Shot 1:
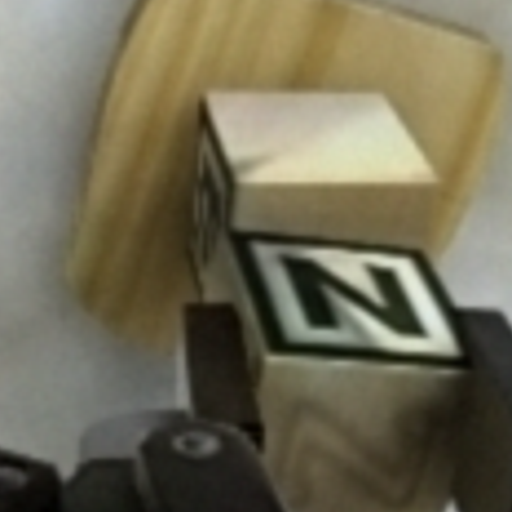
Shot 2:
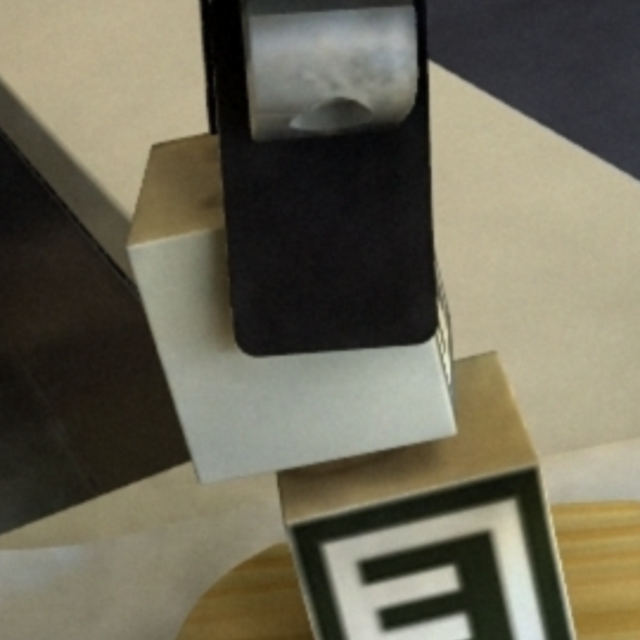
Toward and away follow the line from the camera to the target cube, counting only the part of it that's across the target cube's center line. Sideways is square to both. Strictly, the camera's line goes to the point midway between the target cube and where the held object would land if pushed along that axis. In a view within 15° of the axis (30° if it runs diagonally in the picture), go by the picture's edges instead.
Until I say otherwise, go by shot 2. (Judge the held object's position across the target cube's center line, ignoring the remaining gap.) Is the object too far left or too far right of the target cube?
left

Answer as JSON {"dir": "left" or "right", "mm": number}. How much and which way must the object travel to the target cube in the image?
{"dir": "right", "mm": 6}

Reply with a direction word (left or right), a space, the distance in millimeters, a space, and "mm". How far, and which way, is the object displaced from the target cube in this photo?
left 6 mm

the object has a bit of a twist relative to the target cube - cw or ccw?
cw

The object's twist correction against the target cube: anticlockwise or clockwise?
The twist correction is anticlockwise.

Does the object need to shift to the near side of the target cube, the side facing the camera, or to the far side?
near

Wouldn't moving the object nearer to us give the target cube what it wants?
Yes
